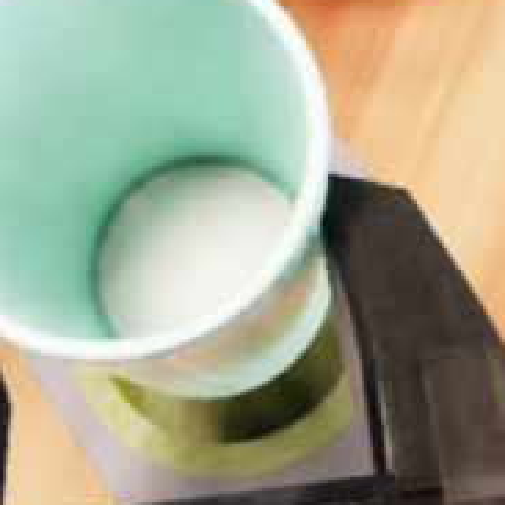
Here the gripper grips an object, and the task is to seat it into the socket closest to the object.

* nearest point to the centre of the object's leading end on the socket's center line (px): [203, 275]
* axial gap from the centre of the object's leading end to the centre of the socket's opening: 16 mm
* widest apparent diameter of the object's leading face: 253 px
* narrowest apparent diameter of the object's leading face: 245 px
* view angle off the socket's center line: 20°
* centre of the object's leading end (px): [206, 270]
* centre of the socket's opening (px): [225, 307]
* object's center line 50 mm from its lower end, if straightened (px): [115, 140]
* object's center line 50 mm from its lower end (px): [137, 179]
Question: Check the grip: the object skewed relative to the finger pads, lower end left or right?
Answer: right
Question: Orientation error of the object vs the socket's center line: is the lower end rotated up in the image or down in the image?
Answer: up
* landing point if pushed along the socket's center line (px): [227, 302]
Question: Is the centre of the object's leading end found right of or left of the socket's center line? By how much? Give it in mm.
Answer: 0 mm
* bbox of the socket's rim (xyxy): [94, 180, 361, 443]
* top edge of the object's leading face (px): [199, 149]
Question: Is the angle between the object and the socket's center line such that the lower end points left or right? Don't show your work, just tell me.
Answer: left
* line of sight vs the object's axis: 15°
